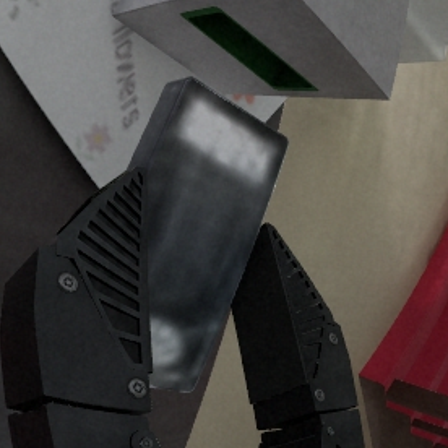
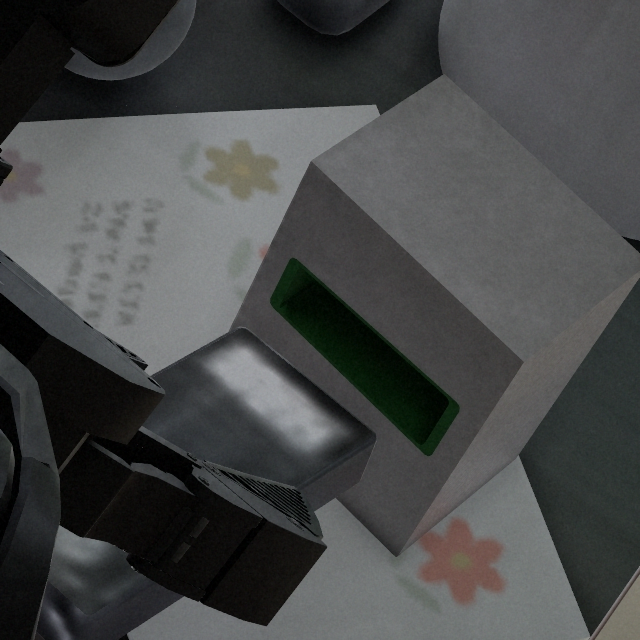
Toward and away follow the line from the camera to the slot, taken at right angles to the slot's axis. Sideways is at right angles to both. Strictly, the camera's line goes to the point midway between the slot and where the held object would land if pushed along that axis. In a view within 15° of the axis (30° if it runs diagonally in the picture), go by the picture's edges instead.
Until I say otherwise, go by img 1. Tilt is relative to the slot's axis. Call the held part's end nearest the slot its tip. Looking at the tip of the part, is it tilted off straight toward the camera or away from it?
Away

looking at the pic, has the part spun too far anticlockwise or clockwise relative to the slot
anticlockwise

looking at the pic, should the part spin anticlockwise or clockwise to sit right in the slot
clockwise

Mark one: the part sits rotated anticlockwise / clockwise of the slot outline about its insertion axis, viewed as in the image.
anticlockwise
